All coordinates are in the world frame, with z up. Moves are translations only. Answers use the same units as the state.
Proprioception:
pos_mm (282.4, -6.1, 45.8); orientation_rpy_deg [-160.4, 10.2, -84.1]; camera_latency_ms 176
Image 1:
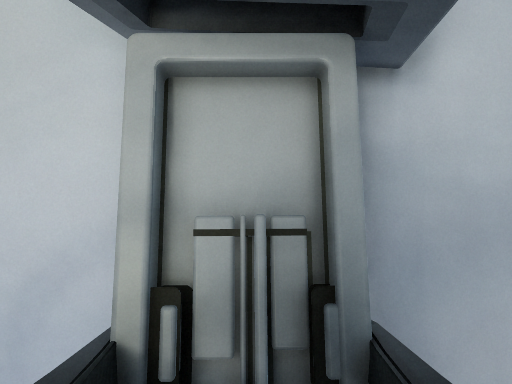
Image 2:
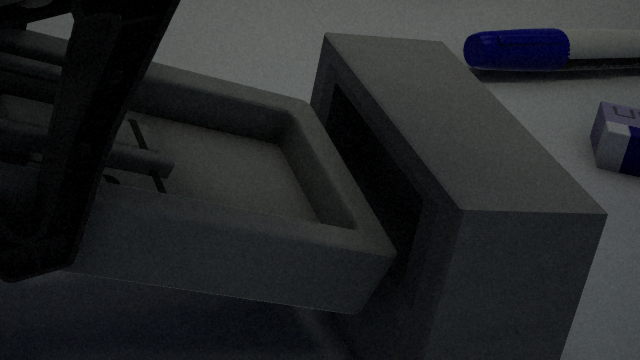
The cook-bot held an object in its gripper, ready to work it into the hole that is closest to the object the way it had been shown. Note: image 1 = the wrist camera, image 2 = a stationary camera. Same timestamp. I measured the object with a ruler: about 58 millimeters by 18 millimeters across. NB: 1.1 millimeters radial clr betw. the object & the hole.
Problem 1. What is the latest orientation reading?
[-160.4, 10.2, -84.1]

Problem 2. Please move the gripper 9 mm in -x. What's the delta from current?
(-9.0, 0.0, 0.0)
